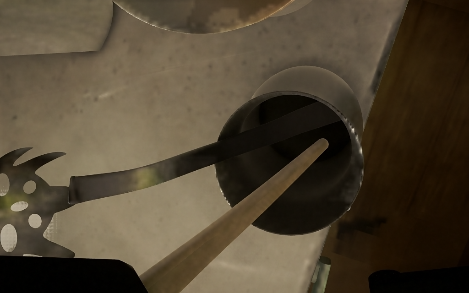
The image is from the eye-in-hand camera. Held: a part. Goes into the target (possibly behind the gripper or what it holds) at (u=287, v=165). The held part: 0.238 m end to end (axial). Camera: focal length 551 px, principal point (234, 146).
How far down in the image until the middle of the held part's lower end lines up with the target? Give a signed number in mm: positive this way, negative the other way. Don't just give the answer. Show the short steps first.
Leading end at (323, 143), target at (287, 165)
Gap along the axis ≈ 21.8 mm
Pushed straight in, it lands at (324, 134)
Its miss has a component of 32.1 px up in the image
Scale that way ≈ 1.84 px/mm
Offset = 32.1 / 1.84 = 17.4 mm
Final answer: 17.4

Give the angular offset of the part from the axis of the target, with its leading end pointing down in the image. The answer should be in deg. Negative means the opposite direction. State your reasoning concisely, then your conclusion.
Leading end at (323, 143)
50 mm back along its center line: (305, 158)
If it were straight, that would be at (317, 171)
The difference has a component of 11.8 px up in the image
At about 2.43 px/mm, that's 11.8 / 2.43 = 4.9 mm
Its tail end leans asin(4.9 / 50) = 6° that way, so its leading end points down in the image
Final answer: 6

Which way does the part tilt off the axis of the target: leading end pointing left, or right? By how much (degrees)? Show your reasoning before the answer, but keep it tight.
Leading end at (323, 143)
50 mm back along its center line: (305, 158)
If it were straight, that would be at (317, 171)
The difference has a component of 12.7 px left
At about 2.54 px/mm, that's 12.7 / 2.54 = 5.0 mm
Its tail end leans asin(5.0 / 50) = 6° that way, so its leading end points right
Final answer: right, 6°

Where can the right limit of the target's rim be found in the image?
(362, 169)

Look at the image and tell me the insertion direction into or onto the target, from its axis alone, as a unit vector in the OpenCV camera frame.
[0.19, -0.22, 0.96]

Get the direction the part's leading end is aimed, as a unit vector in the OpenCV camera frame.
[0.29, -0.12, 0.95]

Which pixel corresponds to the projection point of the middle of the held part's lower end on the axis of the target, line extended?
(282, 176)

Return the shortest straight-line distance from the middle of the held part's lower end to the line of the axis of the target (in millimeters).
25.9 mm
